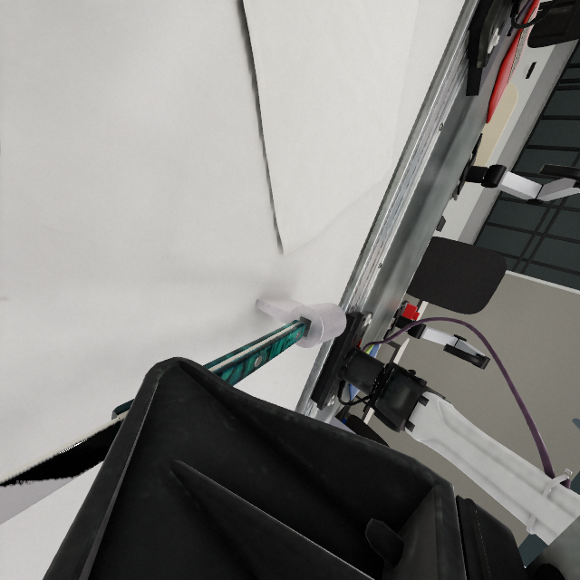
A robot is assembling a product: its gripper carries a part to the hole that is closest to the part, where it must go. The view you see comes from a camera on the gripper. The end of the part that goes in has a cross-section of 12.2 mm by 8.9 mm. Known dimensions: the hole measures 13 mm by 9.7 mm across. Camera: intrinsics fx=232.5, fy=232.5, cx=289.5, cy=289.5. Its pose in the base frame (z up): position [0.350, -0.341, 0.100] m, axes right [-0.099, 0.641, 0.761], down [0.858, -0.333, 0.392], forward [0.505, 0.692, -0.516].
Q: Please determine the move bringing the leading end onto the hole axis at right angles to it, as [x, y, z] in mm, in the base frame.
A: [-1.1, 0.4, 1.0]
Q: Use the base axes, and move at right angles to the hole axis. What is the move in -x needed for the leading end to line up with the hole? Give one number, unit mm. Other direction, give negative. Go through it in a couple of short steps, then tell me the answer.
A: Move down in the image ≈ -0.3 mm, along [0.71, -0.28, 0.64]
Move away from the camera ≈ -1.5 mm, along [0.60, -0.23, -0.77]
x: -0.3 × 0.71 + -1.5 × 0.6 = -1.1 mm
=> 1.1
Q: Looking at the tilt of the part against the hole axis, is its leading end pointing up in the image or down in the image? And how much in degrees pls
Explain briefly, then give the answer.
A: Leading end at (300, 327)
50 mm back along its center line: (259, 351)
If it were straight, that would be at (250, 340)
The difference has a component of 12.7 px down in the image
At about 1.95 px/mm, that's 12.7 / 1.95 = 6.5 mm
Its back end leans asin(6.5 / 50) = 7° that way, so its leading end points up in the image
=> Up, 7°
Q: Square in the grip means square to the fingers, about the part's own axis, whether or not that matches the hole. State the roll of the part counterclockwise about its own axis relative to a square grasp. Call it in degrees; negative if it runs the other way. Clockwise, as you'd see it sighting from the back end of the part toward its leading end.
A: 3
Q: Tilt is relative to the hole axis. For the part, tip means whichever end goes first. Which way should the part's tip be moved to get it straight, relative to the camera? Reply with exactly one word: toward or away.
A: toward
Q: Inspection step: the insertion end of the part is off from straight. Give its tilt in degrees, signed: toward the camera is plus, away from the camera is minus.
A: -5°
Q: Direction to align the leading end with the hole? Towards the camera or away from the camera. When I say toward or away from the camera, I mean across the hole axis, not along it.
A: Towards
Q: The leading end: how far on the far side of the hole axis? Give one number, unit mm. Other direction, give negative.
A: 1.5
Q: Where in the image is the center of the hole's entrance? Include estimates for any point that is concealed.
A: (303, 326)
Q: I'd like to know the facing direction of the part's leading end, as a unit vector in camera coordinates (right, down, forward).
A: [0.46, -0.10, 0.88]
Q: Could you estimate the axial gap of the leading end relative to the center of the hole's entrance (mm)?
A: 2.6 mm
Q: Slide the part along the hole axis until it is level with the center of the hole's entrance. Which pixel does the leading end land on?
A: (302, 327)
